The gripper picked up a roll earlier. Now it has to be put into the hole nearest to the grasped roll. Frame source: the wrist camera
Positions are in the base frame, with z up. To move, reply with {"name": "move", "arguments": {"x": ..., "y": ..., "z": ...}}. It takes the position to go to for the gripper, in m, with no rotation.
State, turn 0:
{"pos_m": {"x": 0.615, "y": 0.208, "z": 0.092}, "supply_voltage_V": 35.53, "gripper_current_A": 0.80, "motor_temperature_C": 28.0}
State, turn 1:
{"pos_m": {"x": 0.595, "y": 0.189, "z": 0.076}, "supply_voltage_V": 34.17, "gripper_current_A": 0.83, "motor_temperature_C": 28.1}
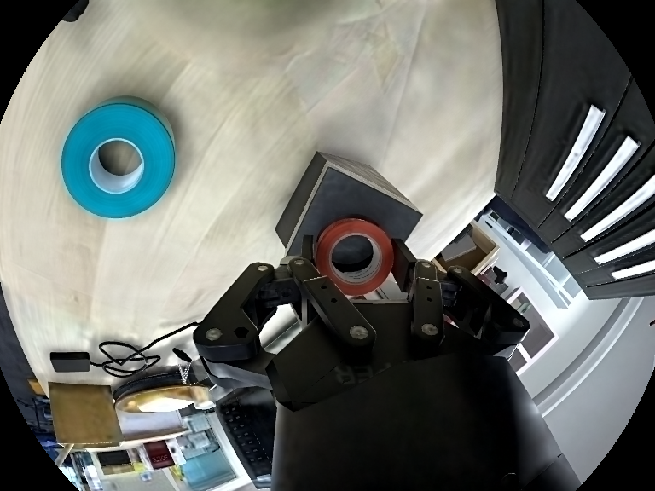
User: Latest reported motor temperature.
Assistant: 28.1 C
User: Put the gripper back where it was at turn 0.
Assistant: {"name": "move", "arguments": {"x": 0.615, "y": 0.208, "z": 0.092}}
